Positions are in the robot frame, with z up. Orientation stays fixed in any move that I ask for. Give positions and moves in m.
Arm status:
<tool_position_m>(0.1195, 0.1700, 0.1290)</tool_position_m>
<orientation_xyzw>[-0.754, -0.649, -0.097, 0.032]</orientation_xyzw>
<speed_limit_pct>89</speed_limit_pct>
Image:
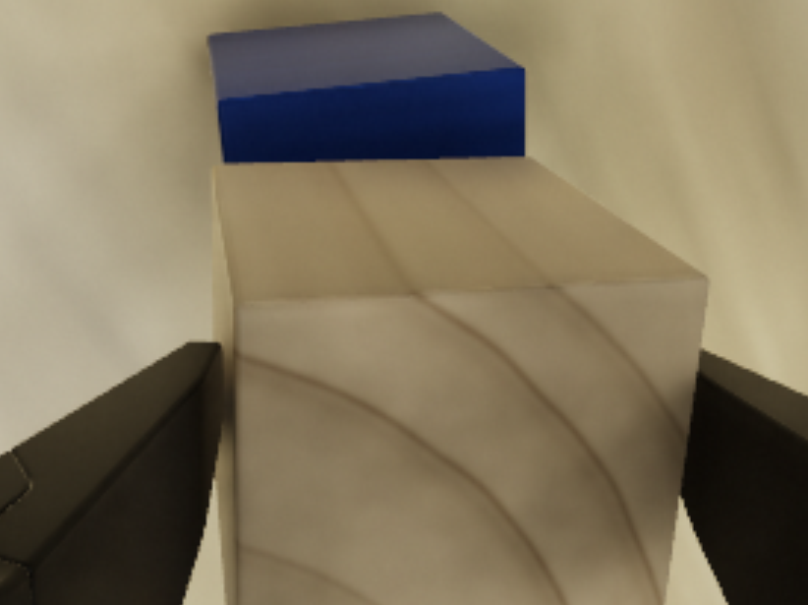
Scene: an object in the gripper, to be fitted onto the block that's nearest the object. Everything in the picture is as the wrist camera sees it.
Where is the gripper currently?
(0.1195, 0.1700, 0.1290)
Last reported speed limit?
89%
